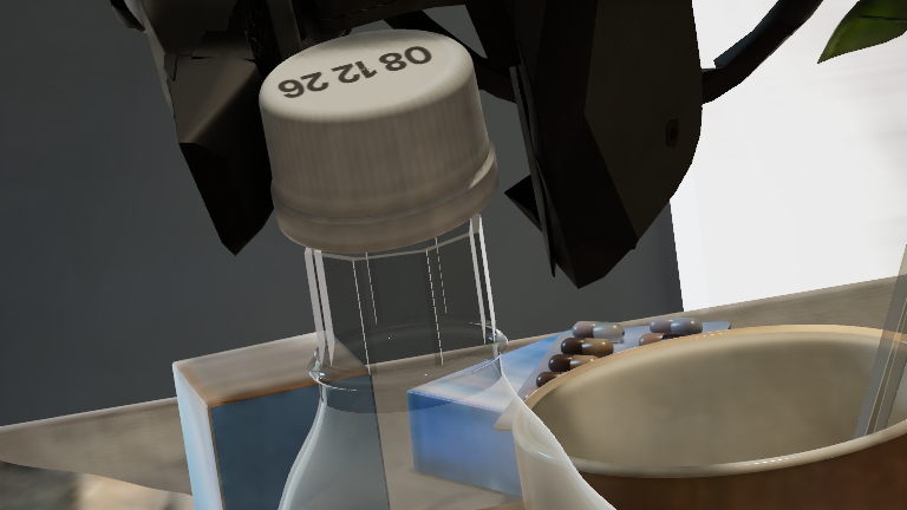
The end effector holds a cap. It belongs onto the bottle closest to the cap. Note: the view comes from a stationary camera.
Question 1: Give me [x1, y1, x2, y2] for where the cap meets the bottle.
[290, 40, 610, 360]
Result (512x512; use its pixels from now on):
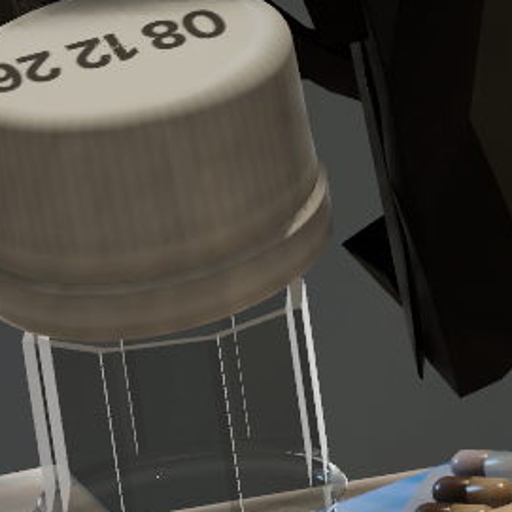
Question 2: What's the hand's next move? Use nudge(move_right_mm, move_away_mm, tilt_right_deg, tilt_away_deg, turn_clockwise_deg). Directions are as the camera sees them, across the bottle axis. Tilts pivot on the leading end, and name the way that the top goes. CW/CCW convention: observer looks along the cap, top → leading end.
nudge(0.0, 1.7, 2, 11, 0)
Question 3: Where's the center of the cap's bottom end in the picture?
(157, 262)
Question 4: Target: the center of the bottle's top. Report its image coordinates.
(163, 309)
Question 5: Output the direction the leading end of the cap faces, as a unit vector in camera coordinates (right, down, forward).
[0.16, 0.89, 0.44]
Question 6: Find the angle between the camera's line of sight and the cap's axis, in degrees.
65
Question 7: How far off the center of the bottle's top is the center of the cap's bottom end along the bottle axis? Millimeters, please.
4.8 mm
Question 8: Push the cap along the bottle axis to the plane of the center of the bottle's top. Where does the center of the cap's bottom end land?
(164, 314)
